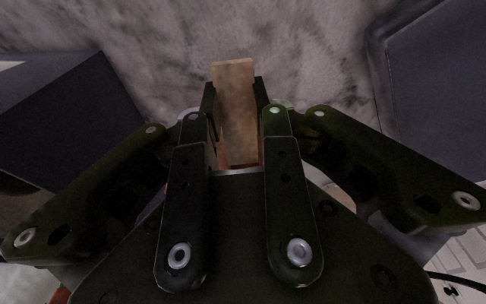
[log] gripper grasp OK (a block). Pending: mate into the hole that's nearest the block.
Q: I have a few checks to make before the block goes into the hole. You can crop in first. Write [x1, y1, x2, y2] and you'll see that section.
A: [100, 10, 300, 210]
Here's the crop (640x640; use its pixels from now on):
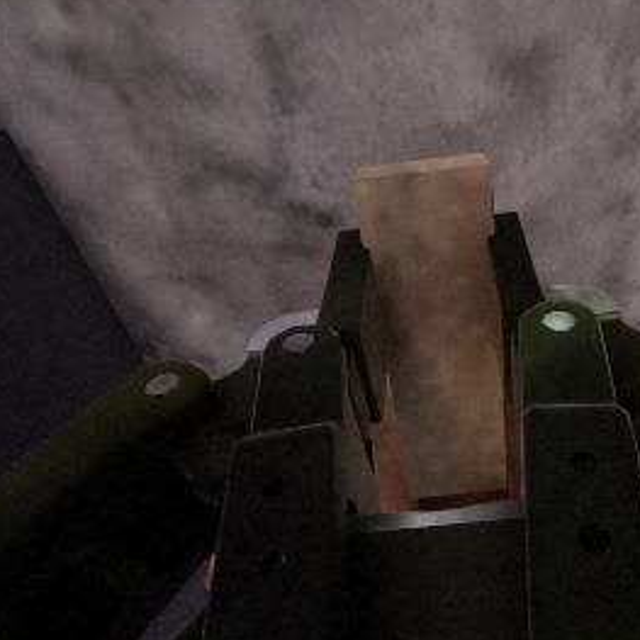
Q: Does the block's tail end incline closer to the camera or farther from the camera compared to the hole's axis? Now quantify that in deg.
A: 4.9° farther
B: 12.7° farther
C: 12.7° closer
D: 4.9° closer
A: B
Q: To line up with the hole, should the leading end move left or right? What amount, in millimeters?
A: Right, 0.3 mm
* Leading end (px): (458, 477)
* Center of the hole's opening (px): (460, 490)
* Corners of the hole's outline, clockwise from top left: (412, 468), (508, 463), (512, 514), (409, 518)
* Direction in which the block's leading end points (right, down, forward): [0.09, 0.80, 0.59]
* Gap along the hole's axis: 8.4 mm
